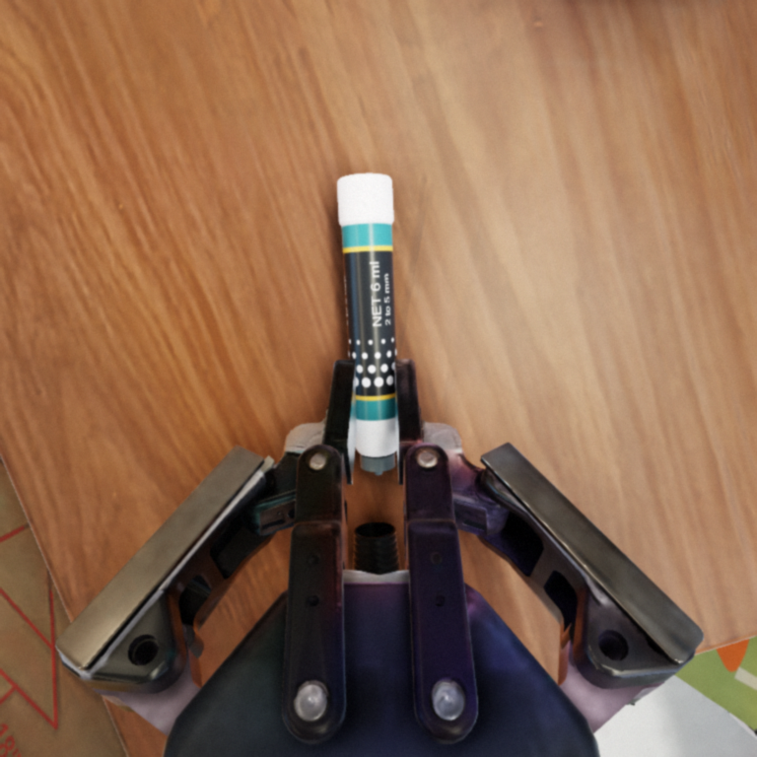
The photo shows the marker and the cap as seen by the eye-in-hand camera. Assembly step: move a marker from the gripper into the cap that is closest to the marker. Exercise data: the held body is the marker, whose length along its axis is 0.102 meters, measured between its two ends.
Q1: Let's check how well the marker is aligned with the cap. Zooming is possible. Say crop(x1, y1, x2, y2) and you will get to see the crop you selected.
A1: crop(260, 340, 510, 590)
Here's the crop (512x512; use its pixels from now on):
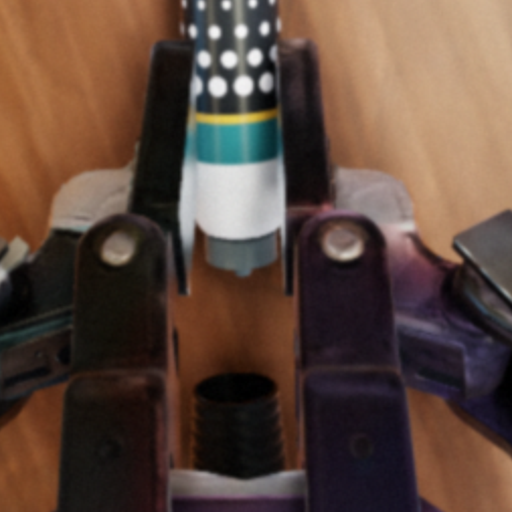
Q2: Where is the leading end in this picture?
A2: (242, 276)
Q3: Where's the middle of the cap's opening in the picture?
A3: (235, 387)
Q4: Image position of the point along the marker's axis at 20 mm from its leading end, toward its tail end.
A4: (237, 168)
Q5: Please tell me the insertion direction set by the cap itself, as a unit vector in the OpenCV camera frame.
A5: [0.05, 0.99, 0.09]
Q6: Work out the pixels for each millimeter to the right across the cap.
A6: 5.6
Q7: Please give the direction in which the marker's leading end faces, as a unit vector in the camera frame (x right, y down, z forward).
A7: [0.05, 0.98, 0.19]
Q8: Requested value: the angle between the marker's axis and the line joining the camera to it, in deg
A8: 68
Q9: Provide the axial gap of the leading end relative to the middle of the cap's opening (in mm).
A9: 20.0
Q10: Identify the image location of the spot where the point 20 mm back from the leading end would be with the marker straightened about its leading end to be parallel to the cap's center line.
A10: (237, 165)
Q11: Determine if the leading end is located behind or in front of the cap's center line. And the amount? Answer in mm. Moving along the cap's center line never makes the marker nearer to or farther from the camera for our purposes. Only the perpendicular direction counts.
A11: 0.8 mm behind
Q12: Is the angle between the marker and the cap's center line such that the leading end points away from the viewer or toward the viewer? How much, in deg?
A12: 6° away
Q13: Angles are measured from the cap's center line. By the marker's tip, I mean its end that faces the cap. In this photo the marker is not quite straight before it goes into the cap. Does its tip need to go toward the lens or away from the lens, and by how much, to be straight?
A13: Toward the lens, 6°
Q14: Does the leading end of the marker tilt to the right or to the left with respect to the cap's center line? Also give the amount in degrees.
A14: 0°
